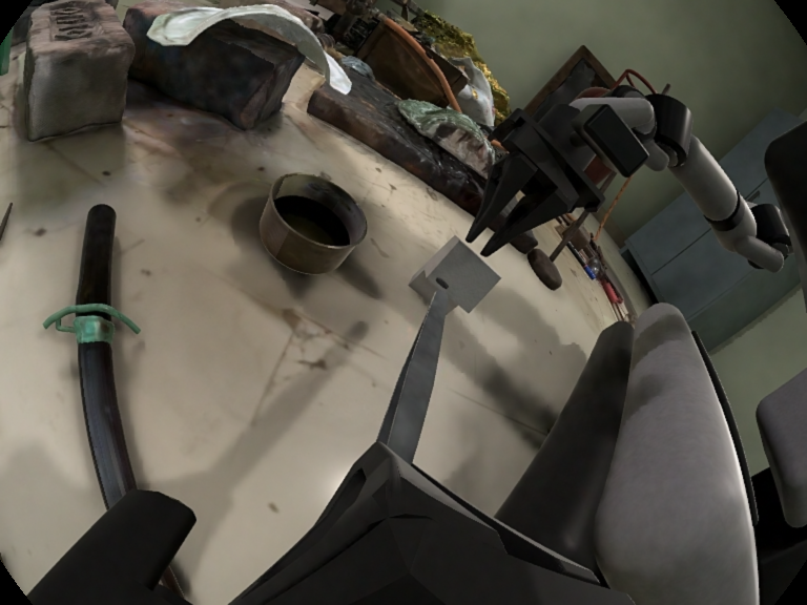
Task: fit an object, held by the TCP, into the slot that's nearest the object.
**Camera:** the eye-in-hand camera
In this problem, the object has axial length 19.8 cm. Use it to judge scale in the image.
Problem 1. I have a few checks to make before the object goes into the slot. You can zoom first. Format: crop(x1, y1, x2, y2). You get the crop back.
crop(380, 260, 490, 370)
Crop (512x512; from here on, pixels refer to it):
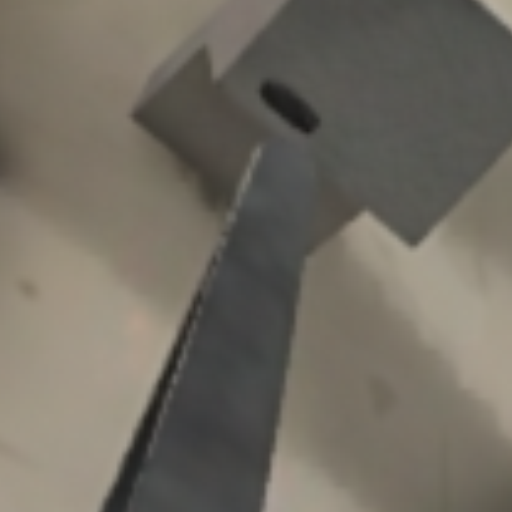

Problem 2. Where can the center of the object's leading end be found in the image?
[290, 155]

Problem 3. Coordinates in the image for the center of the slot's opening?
[289, 106]

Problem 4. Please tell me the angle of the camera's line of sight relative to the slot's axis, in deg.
15 deg

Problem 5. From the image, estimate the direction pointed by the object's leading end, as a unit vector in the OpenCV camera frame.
[0.22, -0.41, 0.88]

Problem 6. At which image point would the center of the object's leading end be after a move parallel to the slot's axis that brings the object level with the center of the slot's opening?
[275, 103]

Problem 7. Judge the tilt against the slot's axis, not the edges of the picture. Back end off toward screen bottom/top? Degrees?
Toward screen bottom, 7°

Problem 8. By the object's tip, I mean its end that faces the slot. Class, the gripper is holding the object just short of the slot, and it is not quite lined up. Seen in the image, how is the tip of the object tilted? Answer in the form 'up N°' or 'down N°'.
up 7°

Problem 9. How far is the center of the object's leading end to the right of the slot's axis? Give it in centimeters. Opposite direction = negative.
-0.25

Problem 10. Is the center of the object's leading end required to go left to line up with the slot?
no
